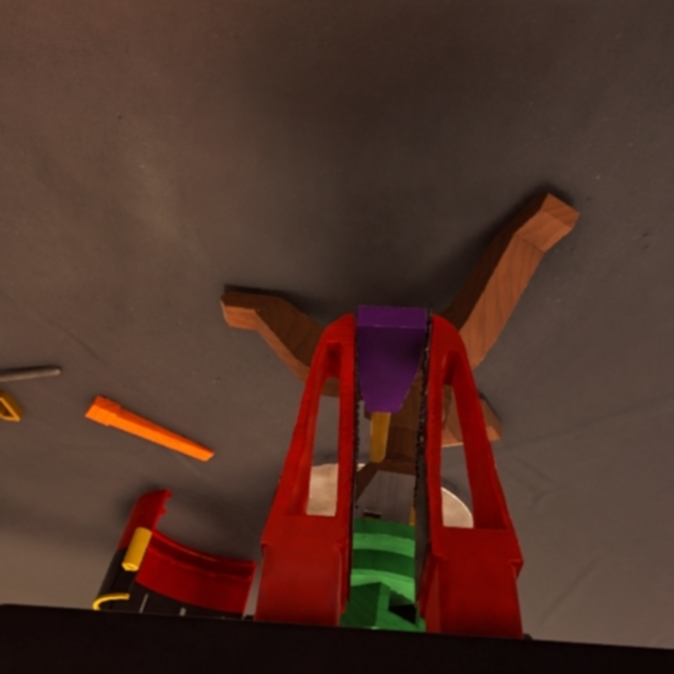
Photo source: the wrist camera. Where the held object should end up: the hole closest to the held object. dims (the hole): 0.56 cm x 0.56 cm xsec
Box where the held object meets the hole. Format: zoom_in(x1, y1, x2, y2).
zoom_in(270, 400, 450, 580)
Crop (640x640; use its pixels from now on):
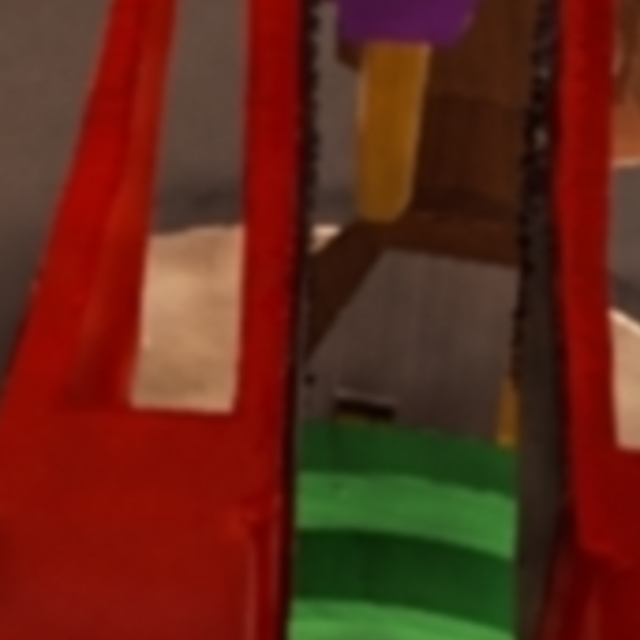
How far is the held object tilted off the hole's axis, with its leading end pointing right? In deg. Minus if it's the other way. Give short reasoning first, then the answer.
Leading end at (379, 199)
30 mm back along its center line: (397, 36)
If it were straight, that would be at (392, 15)
The difference has a component of 6.4 px right
At about 12.45 px/mm, that's 6.4 / 12.45 = 0.5 mm
Its rear end leans asin(0.5 / 30) = 1° that way, so its leading end points left
So: -1
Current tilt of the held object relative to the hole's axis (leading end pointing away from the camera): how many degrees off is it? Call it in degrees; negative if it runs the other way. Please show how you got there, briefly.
Leading end at (379, 199)
30 mm back along its center line: (397, 36)
If it were straight, that would be at (392, 15)
The difference has a component of 20.5 px toward the camera
At about 10.4 px/mm, that's 20.5 / 10.4 = 2.0 mm
Its rear end leans asin(2.0 / 30) = 4° that way, so its leading end points away from the camera
So: 4
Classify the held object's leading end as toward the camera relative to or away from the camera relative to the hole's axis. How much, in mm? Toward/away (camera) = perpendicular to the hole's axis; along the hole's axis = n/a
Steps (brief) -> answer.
Leading end at (379, 199), hole at (362, 426)
Gap along the axis ≈ 30.9 mm
Pushed straight in, it lands at (369, 351)
Its miss has a component of 75.2 px away from the camera
Scale that way ≈ 9.37 px/mm
Offset = 75.2 / 9.37 = 8.0 mm
So: 8.0 mm away
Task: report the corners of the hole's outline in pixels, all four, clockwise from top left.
(337, 393), (396, 403), (387, 459), (328, 449)
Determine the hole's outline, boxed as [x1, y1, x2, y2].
[328, 393, 396, 459]
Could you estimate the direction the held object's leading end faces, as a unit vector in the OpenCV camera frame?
[0.00, 0.58, 0.81]
